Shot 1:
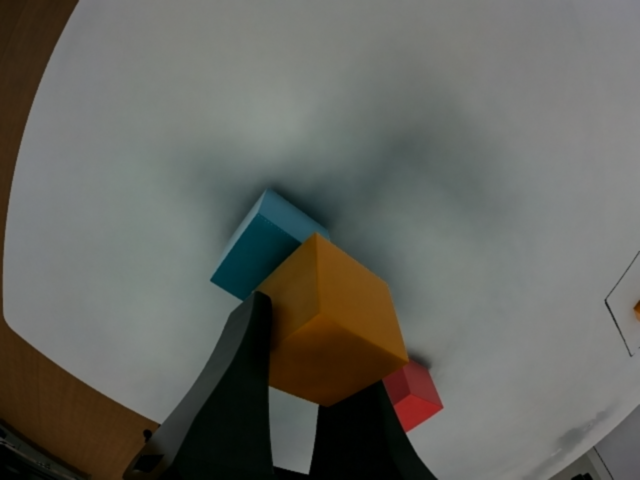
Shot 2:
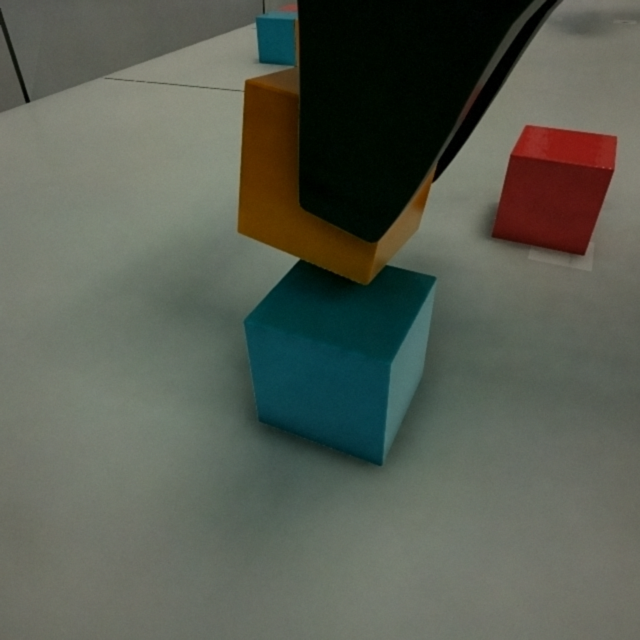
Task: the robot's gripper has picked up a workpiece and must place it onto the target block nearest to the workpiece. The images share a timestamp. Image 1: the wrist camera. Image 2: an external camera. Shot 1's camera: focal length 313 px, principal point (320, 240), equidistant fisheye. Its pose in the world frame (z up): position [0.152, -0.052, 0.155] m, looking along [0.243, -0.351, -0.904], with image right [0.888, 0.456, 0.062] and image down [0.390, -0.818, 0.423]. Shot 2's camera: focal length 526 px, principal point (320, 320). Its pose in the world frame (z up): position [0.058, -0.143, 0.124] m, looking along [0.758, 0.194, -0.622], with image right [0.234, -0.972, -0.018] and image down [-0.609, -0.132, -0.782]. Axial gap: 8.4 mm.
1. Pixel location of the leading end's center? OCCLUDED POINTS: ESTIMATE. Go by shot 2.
(332, 231)
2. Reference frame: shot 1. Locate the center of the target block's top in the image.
(270, 275)
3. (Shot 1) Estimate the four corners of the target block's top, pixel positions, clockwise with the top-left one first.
(257, 212), (337, 267), (282, 325), (207, 281)
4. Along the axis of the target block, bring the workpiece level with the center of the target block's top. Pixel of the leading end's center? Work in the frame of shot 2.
(332, 256)
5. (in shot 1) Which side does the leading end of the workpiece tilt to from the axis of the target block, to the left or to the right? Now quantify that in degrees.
right, 0.8°
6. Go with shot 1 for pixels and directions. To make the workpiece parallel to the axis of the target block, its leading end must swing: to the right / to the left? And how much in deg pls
left, 0.8°
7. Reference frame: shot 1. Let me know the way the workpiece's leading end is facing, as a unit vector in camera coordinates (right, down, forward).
[-0.04, -0.56, 0.83]
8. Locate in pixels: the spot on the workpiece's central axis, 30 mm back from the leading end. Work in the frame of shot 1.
(322, 347)
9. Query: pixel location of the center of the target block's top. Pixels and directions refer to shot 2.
(344, 296)
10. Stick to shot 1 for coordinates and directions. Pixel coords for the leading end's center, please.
(319, 288)
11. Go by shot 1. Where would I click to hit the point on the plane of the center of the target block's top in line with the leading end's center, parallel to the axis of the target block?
(318, 277)
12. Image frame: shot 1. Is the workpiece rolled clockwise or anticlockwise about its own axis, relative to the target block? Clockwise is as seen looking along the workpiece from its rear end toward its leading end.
clockwise
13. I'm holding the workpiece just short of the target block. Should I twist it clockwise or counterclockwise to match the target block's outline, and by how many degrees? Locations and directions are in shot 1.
Counterclockwise, 3.0 degrees.
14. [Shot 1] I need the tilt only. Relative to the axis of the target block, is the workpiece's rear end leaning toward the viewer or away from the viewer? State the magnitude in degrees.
away, 9.3°
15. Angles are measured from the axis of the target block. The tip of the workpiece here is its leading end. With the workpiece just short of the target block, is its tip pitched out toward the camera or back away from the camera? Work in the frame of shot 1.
Out toward the camera
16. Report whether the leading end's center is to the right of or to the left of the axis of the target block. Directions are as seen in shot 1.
right
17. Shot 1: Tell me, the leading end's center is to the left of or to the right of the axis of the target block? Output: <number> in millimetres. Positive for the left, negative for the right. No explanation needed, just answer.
-21
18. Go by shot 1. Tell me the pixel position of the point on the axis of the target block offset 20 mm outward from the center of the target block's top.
(266, 302)
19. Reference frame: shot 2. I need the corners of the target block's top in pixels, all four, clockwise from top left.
(310, 245), (438, 274), (391, 364), (240, 320)
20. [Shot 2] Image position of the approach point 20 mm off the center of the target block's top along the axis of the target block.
(345, 230)
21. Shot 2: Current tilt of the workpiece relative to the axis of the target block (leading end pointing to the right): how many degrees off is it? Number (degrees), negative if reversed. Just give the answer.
-9.2
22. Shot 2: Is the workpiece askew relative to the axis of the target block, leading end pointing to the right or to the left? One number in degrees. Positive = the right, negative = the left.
-9.2
